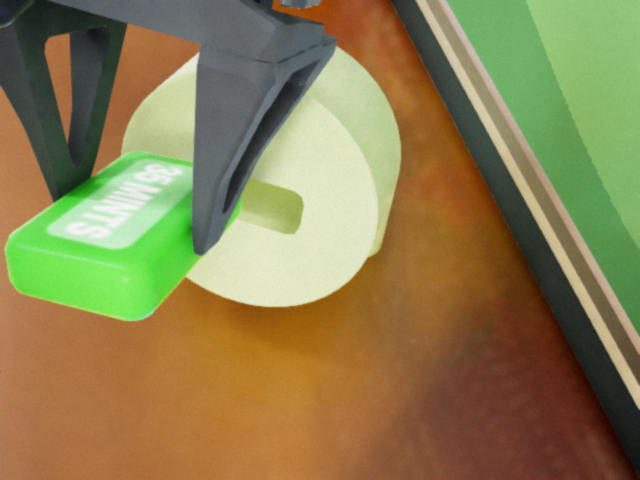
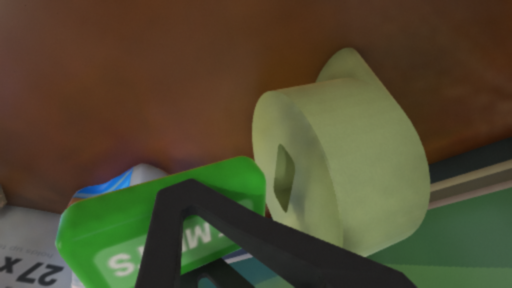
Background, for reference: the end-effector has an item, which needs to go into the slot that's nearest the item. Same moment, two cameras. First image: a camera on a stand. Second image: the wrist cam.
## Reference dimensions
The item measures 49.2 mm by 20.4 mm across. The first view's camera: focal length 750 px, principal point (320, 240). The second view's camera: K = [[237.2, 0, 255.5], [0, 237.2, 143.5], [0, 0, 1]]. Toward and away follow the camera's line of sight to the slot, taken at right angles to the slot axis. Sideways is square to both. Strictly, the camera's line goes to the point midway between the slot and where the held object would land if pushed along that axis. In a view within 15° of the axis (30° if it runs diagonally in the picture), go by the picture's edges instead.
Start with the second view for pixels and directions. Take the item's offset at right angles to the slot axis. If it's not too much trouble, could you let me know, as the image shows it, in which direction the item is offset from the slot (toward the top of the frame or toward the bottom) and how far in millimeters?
Toward the bottom of the frame, 5 mm

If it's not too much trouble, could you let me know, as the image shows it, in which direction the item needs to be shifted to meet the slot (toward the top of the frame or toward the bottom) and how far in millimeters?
Toward the top of the frame, 5 mm

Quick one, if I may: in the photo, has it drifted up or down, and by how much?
Down, 5 mm

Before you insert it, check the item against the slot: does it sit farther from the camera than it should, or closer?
Closer

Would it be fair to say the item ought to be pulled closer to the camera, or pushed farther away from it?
pushed

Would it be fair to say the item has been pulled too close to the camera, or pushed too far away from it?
pulled

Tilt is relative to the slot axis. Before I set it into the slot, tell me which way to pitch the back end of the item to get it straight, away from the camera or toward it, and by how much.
Away from the camera by 5°

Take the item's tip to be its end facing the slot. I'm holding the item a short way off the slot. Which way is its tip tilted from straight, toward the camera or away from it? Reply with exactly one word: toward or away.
away

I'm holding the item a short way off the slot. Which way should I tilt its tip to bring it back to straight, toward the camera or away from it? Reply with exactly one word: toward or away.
toward

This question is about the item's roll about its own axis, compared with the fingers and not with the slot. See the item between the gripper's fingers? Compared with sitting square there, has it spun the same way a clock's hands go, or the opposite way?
It has spun the opposite way to a clock's hands, by 7°.

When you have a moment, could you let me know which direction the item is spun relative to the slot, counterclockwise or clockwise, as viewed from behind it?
Counterclockwise

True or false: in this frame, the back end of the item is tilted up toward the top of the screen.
False

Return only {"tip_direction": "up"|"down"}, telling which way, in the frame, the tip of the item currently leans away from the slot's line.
{"tip_direction": "up"}
